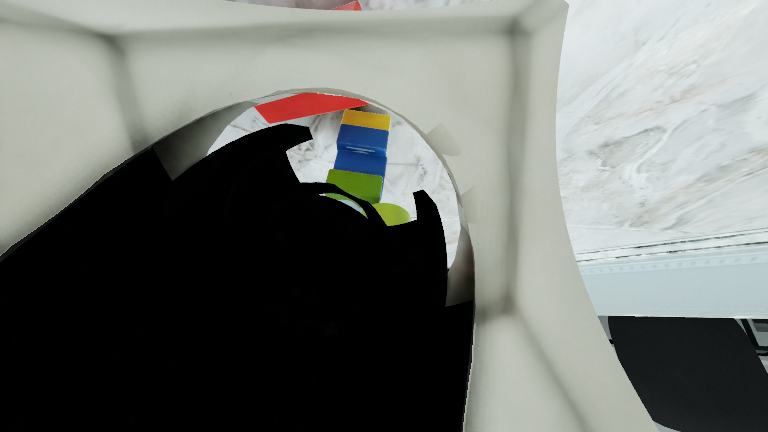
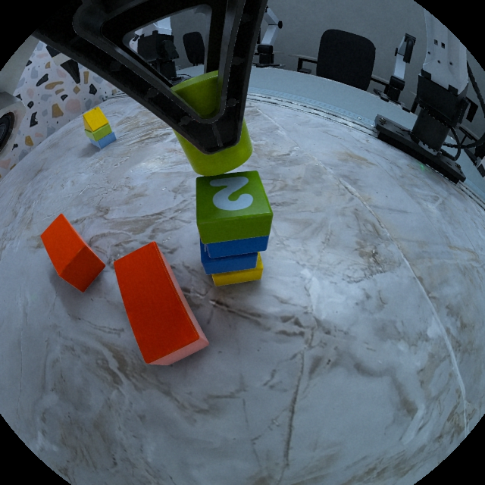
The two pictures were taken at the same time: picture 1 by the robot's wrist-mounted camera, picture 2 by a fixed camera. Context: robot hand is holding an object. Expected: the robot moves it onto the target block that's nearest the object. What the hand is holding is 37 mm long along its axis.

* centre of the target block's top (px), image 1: [352, 207]
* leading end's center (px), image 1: [385, 220]
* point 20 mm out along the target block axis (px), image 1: [346, 241]
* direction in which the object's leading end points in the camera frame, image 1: [0.03, -0.76, 0.65]
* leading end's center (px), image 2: [222, 157]
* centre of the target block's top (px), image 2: [230, 192]
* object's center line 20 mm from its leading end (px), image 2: [207, 118]
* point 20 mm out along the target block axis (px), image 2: [228, 149]
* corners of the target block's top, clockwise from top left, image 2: [194, 176], [257, 168], [275, 213], [196, 224]
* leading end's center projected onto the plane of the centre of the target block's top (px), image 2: [223, 167]
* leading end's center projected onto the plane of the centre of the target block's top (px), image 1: [386, 211]

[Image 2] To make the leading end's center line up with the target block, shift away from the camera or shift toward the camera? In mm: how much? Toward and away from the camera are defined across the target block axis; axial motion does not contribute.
18.4 mm toward

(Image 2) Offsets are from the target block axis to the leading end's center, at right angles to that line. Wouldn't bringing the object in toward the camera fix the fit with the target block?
Yes

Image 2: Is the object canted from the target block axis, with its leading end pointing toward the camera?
yes

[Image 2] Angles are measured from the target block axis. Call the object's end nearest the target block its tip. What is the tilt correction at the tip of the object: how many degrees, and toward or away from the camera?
2° away from the camera

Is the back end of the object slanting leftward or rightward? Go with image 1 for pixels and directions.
It slants rightward.
